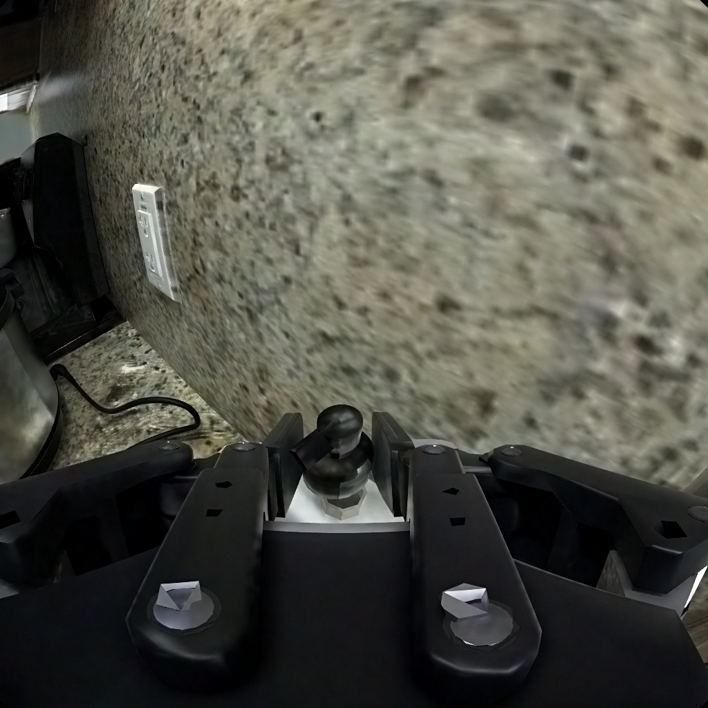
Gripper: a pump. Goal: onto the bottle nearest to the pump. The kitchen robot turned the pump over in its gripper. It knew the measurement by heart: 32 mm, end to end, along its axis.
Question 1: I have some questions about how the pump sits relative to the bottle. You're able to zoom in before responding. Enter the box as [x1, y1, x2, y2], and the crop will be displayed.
[270, 390, 430, 550]
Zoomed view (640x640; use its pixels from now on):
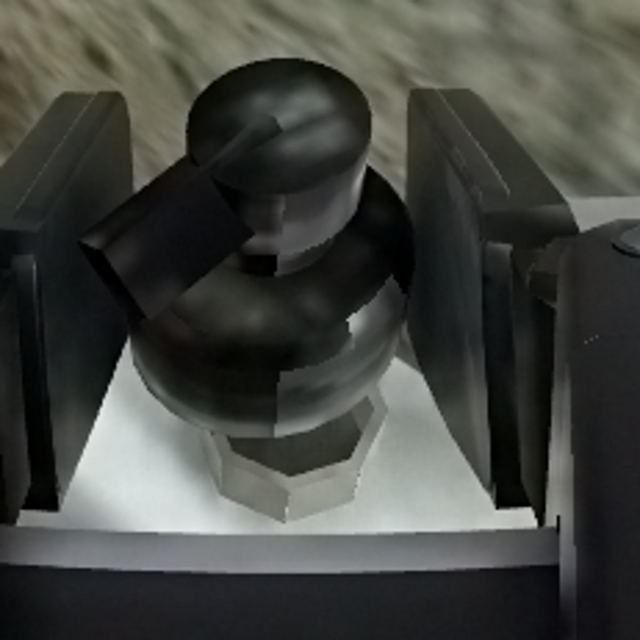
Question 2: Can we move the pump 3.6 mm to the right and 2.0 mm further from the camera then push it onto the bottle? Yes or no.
Yes. It's already straight, so go ahead.
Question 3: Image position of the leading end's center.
(265,325)
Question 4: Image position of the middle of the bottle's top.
(293,404)
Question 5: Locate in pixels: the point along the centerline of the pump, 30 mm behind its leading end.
(278,124)
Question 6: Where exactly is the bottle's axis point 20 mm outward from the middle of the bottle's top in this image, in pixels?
(307,306)
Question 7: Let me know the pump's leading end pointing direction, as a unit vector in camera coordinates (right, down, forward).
[-0.07, 0.77, 0.64]
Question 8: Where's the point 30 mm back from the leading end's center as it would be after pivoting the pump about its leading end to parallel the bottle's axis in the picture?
(285,123)
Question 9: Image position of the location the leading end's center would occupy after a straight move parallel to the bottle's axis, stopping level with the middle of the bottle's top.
(256,417)
